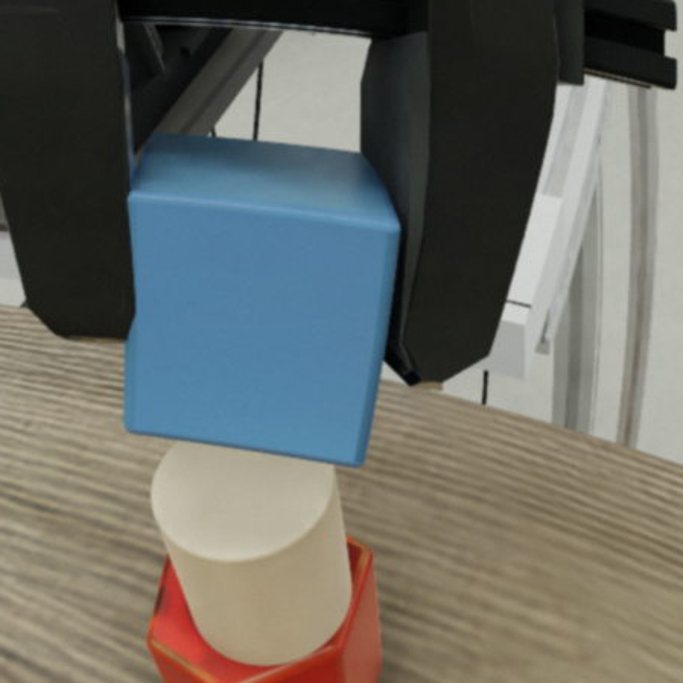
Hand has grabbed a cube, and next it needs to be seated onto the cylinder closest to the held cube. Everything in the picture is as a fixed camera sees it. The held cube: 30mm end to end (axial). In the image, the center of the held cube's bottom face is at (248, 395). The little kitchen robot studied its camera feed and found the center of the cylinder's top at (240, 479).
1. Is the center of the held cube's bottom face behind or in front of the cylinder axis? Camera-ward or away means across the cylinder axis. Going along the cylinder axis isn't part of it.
In front
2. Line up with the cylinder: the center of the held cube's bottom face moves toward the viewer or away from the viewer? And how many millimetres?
Away, 6 mm
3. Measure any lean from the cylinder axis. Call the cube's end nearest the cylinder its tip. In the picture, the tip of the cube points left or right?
left
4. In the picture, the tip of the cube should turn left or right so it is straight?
right
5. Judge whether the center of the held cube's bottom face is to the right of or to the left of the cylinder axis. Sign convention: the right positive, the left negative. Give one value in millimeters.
4
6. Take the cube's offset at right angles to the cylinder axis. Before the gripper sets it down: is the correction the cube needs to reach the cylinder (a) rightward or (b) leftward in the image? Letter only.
b
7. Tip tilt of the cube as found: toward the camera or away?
As found, the tip is tilted 13° toward the camera.
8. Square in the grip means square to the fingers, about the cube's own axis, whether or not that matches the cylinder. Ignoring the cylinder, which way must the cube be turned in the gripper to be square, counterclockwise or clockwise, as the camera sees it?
It must be turned counterclockwise in the gripper.
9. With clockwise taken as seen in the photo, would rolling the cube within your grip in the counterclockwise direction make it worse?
No
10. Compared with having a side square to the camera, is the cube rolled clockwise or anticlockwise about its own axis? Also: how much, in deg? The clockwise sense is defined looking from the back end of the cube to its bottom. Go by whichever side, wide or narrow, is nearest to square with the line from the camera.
0 degrees
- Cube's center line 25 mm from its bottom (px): (261, 206)
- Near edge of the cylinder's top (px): (259, 556)
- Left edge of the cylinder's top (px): (149, 504)
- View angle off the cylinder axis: 42 degrees
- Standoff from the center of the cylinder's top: 22 mm
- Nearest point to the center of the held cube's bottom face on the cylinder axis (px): (207, 372)
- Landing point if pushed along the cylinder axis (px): (277, 505)
